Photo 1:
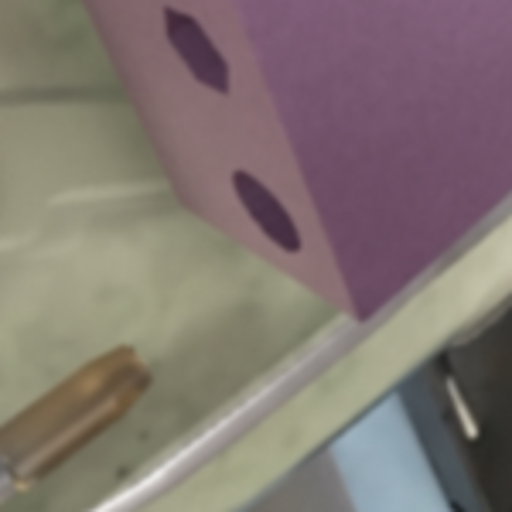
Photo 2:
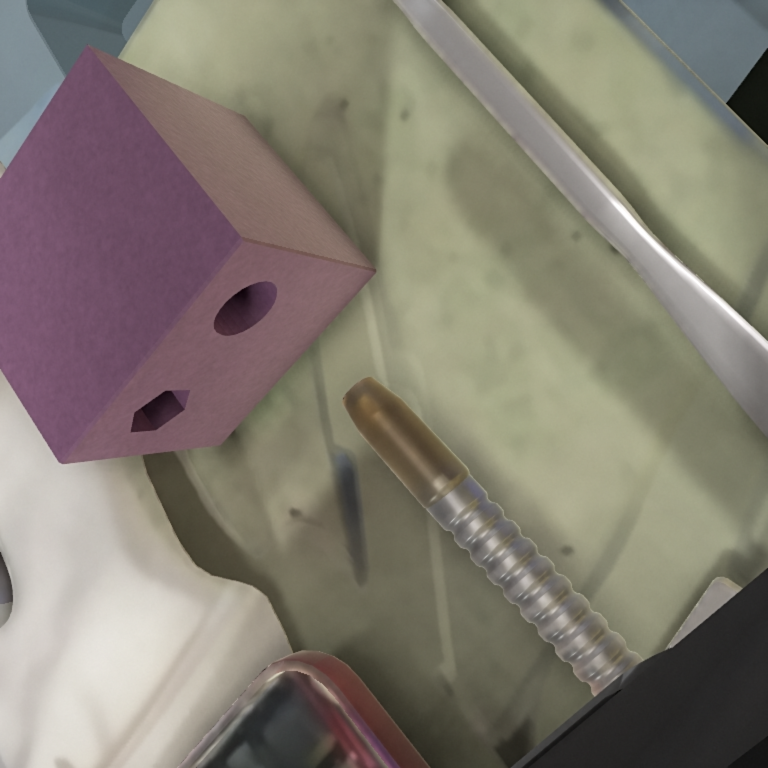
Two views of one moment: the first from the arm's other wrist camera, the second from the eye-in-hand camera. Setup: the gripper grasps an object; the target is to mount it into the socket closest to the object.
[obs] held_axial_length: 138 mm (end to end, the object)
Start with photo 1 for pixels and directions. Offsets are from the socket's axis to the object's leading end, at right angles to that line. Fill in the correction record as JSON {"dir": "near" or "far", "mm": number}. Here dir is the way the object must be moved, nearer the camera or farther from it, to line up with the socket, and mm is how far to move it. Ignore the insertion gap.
{"dir": "near", "mm": 4.1}
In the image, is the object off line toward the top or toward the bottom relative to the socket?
Toward the bottom
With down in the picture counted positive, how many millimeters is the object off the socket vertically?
4.6 mm
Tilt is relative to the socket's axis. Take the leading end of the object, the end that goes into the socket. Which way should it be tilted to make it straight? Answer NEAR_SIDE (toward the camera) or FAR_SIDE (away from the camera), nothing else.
FAR_SIDE
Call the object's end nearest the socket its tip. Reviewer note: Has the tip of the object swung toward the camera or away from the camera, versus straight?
The tip has swung 4° toward the camera.
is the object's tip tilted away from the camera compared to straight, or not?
no
